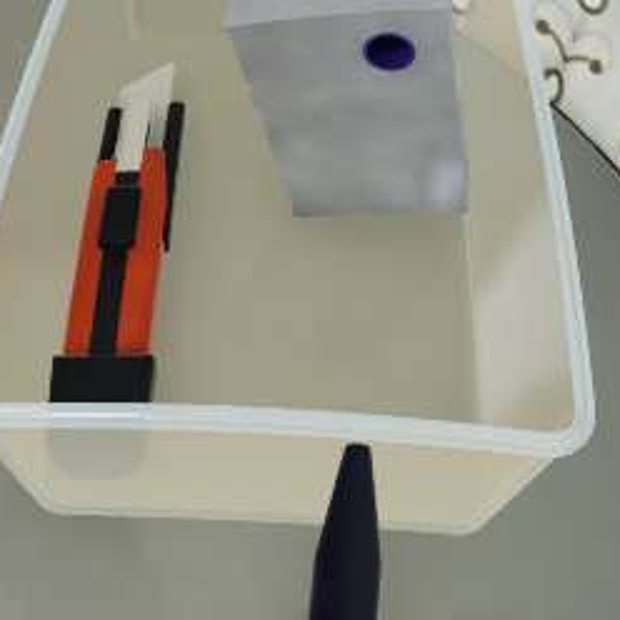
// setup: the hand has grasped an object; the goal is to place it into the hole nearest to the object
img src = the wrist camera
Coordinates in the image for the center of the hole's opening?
(389, 52)
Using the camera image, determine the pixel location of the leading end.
(358, 442)
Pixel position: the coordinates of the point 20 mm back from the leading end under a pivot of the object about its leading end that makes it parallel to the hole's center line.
(346, 570)
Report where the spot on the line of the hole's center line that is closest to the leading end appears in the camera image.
(360, 431)
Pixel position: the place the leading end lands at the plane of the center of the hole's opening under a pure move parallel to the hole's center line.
(387, 67)
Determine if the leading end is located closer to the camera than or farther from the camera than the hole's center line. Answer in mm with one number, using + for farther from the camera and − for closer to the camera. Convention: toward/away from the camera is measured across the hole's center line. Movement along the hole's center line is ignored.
4.1
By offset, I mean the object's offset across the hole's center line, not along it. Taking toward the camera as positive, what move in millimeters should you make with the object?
4.1 mm
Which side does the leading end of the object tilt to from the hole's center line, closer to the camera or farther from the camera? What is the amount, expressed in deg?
Closer, 1°
